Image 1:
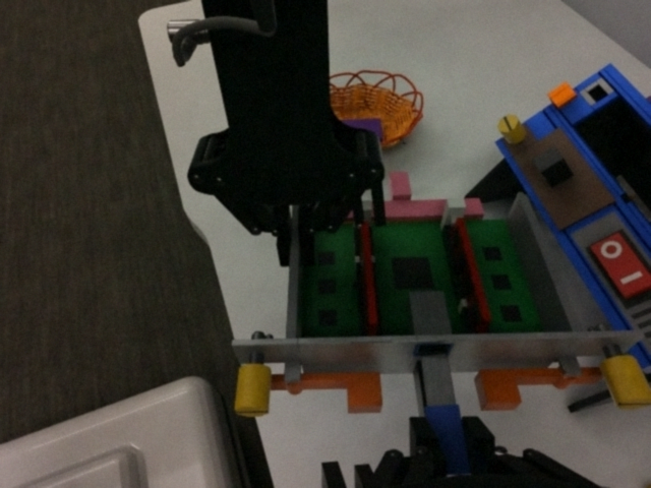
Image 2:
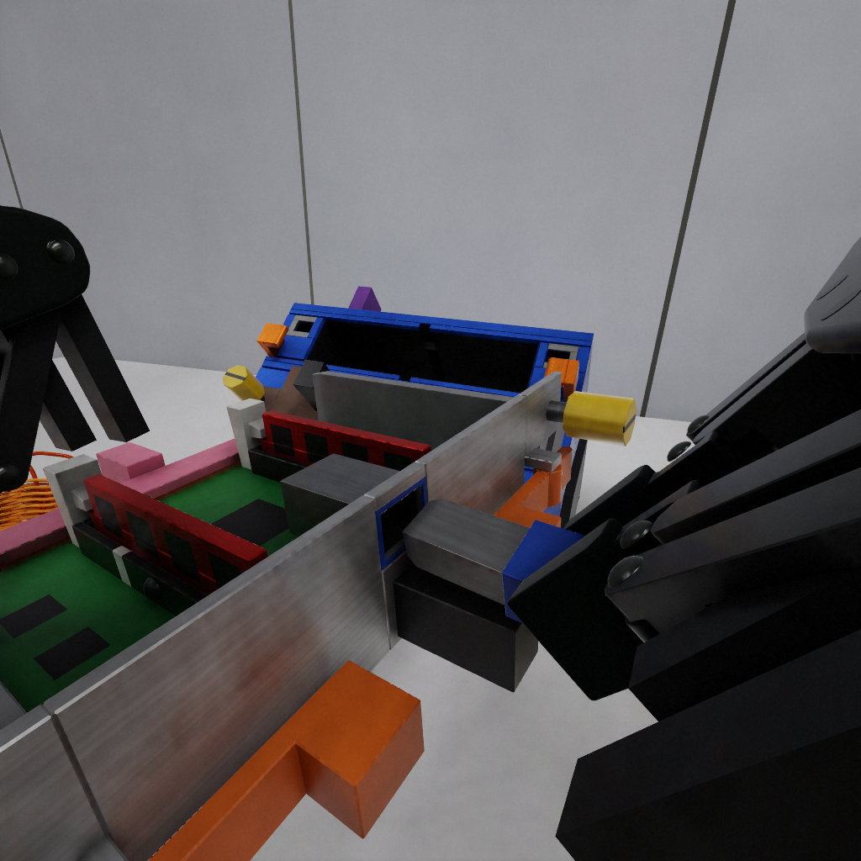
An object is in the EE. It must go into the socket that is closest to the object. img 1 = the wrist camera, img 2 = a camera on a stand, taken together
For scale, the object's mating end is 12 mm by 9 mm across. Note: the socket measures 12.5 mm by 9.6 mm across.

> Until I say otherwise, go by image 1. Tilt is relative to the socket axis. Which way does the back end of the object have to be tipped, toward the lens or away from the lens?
Toward the lens
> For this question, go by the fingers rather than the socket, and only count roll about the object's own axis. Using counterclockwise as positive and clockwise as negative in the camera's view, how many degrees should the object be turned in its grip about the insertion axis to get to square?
-14°
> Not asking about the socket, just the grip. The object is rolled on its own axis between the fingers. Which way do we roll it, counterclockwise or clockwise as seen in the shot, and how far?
Clockwise, 14°
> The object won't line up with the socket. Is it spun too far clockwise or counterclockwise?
It's spun 13° too far counterclockwise.
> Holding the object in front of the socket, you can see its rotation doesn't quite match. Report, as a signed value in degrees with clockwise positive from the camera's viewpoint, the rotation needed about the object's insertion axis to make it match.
+13 degrees
